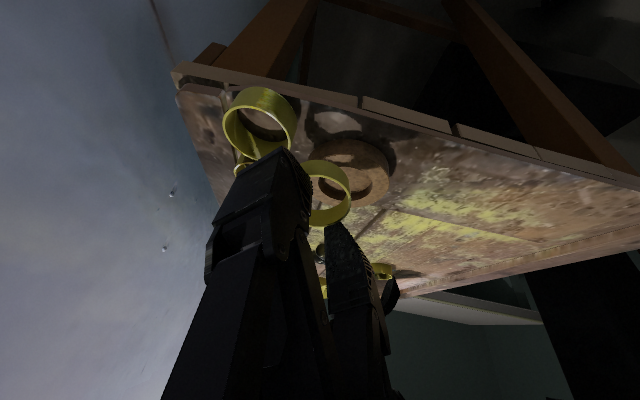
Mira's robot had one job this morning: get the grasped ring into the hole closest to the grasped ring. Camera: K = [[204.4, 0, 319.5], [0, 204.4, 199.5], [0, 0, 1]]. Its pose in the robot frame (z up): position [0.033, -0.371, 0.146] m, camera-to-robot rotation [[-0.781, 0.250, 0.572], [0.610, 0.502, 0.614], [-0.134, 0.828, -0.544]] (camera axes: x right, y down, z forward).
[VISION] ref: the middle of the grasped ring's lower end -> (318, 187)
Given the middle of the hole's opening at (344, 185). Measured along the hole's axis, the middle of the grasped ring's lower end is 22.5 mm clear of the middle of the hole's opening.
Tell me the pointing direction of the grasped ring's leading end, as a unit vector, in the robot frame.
[0.24, 0.18, -0.95]

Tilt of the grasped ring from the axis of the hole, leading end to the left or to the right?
Left

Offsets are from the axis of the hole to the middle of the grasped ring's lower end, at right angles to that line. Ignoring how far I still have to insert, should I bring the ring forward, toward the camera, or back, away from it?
I should bring it back.

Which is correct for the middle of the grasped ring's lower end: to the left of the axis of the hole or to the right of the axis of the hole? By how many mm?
22.9 mm left

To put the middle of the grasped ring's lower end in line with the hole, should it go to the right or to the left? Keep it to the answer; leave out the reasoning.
Right

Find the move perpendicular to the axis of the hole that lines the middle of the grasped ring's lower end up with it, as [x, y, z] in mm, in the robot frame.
[-3.7, 31.6, 0.0]

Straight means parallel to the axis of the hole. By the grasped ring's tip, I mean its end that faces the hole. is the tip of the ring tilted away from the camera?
yes

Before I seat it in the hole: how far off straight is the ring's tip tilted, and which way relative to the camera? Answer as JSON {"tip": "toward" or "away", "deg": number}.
{"tip": "away", "deg": 17}
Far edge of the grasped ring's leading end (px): (317, 211)
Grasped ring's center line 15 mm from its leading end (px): (317, 199)
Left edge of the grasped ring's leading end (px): (286, 185)
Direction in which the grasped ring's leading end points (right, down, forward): [0.05, -0.64, 0.77]
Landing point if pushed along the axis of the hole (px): (321, 167)
